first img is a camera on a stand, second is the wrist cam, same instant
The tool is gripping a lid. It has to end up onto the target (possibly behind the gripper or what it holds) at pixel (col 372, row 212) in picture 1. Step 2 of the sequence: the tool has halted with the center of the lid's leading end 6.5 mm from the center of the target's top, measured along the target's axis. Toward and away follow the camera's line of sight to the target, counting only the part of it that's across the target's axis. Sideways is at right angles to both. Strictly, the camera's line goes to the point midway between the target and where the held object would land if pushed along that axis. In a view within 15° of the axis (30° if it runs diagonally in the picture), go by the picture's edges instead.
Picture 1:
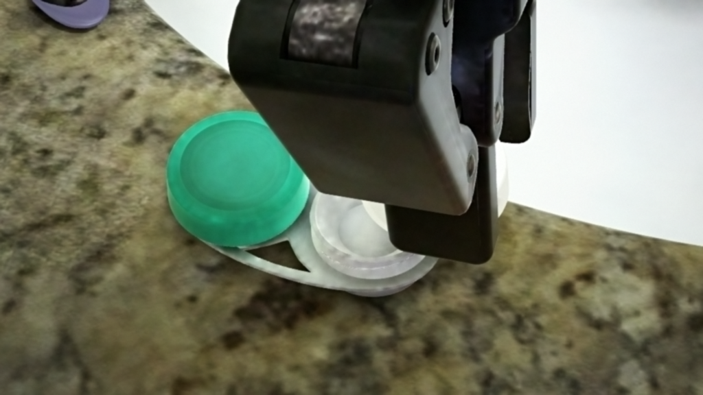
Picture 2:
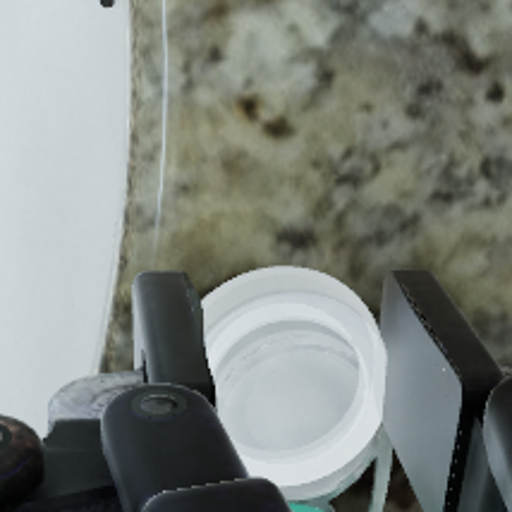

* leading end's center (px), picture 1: (434, 186)
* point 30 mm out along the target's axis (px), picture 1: (371, 117)
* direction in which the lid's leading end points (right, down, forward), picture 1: [0.02, 0.65, 0.76]
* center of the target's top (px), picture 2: (299, 425)
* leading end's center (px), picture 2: (277, 369)
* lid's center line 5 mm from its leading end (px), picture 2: (283, 382)
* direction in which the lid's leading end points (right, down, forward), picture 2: [0.00, -0.32, 0.95]
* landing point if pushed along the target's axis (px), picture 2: (270, 353)
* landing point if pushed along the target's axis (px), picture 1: (433, 206)
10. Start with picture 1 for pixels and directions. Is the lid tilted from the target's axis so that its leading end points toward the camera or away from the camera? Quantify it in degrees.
0 deg
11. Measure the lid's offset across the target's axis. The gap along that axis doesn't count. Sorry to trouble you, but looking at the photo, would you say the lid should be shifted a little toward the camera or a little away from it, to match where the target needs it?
toward
